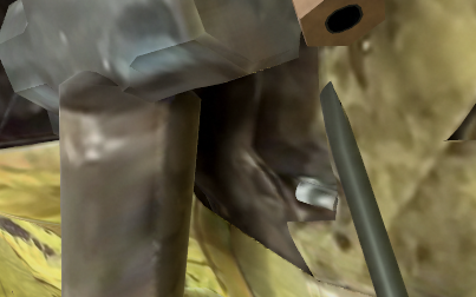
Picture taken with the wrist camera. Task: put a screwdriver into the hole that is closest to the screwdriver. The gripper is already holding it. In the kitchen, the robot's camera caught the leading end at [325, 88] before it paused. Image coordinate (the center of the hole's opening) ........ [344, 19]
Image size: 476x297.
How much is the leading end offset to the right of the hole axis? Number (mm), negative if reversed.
-7.0

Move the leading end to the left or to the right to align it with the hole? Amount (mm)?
Right, 7.0 mm

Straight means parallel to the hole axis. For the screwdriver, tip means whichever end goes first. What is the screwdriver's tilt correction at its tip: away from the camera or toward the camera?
The tip needs 8° toward the camera.

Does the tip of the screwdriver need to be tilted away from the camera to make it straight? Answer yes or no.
no

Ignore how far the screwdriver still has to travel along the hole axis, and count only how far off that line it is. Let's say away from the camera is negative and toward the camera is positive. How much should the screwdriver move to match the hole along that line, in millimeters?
+8.8 mm
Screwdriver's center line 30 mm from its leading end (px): [372, 234]
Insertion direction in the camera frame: [-0.28, -0.92, 0.27]
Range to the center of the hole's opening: 10.5 cm
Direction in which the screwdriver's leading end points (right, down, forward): [-0.25, -0.88, 0.40]
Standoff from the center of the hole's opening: 6.1 mm
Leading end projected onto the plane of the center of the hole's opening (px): [315, 60]
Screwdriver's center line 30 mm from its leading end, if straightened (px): [376, 241]
